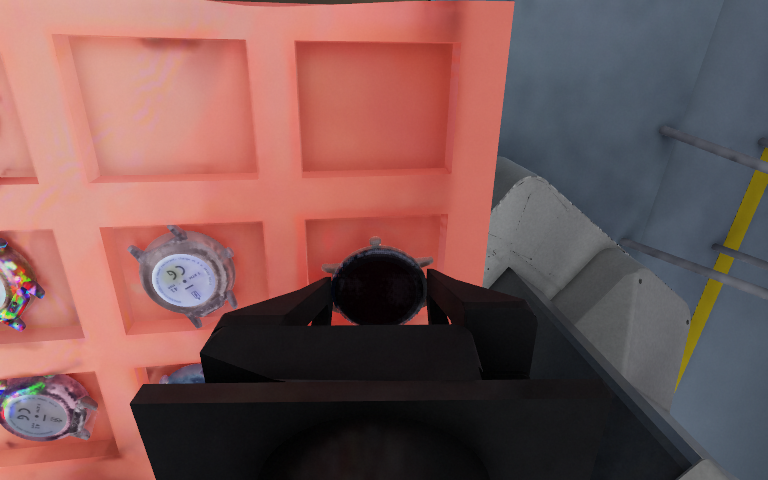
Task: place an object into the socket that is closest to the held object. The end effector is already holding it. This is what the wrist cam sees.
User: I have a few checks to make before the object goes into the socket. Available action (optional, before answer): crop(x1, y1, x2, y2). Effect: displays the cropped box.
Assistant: crop(200, 140, 510, 450)
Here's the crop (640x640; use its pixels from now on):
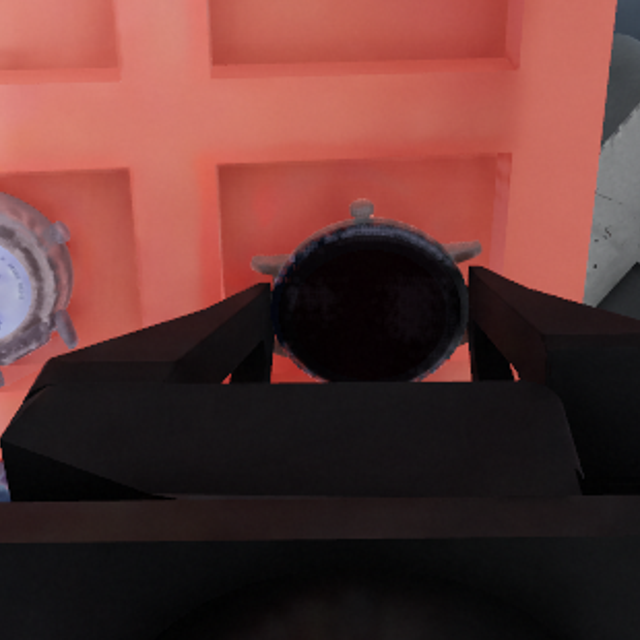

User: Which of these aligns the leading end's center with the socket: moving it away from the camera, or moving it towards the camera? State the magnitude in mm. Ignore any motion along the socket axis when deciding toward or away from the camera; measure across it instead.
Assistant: Away, 0.3 mm

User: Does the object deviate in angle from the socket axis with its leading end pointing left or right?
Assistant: Right

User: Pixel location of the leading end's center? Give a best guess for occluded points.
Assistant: [369, 290]

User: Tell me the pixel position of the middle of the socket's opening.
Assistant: [365, 267]

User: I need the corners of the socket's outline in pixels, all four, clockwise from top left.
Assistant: [211, 162], [513, 151], [497, 357], [225, 376]

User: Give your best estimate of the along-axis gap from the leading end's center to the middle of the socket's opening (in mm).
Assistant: 11.9 mm

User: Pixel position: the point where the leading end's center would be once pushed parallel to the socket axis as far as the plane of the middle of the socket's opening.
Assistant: [362, 266]

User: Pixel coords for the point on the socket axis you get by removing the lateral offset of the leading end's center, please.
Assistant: [372, 290]
